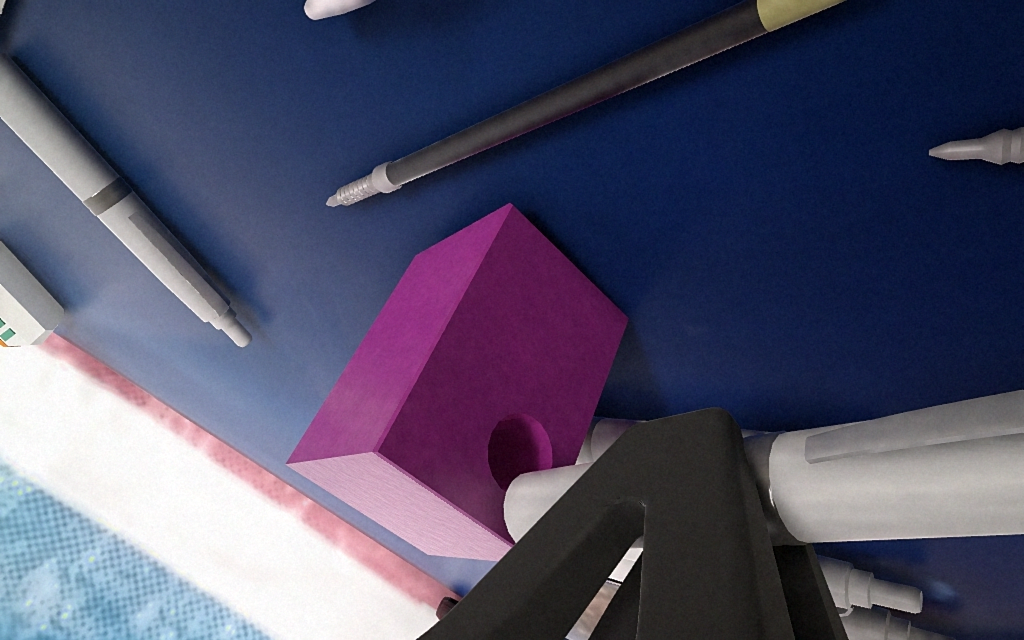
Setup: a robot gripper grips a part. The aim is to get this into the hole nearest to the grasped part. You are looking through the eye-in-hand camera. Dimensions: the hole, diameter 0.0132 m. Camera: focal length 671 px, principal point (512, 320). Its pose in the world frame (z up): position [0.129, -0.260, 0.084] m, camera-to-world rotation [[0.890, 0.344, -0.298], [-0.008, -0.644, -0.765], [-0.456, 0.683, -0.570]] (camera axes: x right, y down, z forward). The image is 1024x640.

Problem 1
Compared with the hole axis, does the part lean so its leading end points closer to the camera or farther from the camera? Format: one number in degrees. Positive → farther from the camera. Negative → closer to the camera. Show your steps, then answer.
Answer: If it were straight, the part would be seen about 40° from end-on
It's seen about 43° from end-on
Its rear end leans 43 - 40 = 3° farther from the camera, so its leading end points closer to the camera
So: -3
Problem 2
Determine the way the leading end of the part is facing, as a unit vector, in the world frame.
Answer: [-0.71, -0.70, 0.08]
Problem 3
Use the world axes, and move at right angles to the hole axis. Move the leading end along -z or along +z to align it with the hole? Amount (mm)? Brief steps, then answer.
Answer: Move down in the image ≈ -8.5 mm, along [0.45, -0.44, 0.78]
Move farther from the camera ≈ 0.3 mm, along [0.55, -0.55, -0.63]
z: -8.5 × 0.78 + 0.3 × -0.63 = -6.8 mm
So: -z, 6.8 mm
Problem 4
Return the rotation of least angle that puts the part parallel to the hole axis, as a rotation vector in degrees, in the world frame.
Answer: [3, -3, 0]
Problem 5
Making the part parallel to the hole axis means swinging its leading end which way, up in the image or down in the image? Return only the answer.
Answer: up
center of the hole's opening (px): (521, 454)
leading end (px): (531, 510)
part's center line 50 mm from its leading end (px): (876, 477)
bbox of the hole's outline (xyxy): [487, 412, 552, 498]
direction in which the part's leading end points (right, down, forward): [-0.66, 0.27, 0.70]
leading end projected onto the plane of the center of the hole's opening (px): (522, 510)
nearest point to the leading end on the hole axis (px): (530, 453)
